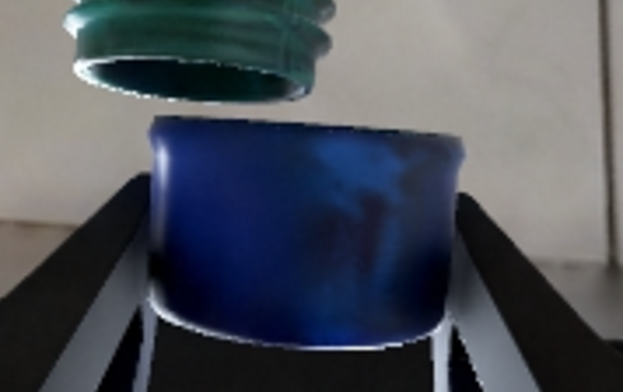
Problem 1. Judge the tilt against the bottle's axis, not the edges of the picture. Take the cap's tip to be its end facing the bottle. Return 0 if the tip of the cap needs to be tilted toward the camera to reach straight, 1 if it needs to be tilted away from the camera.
1
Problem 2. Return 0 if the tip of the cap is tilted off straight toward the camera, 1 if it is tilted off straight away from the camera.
0
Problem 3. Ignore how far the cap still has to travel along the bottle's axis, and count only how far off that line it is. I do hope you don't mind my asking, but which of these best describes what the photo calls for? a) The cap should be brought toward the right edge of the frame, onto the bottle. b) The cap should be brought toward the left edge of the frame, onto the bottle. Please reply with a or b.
b
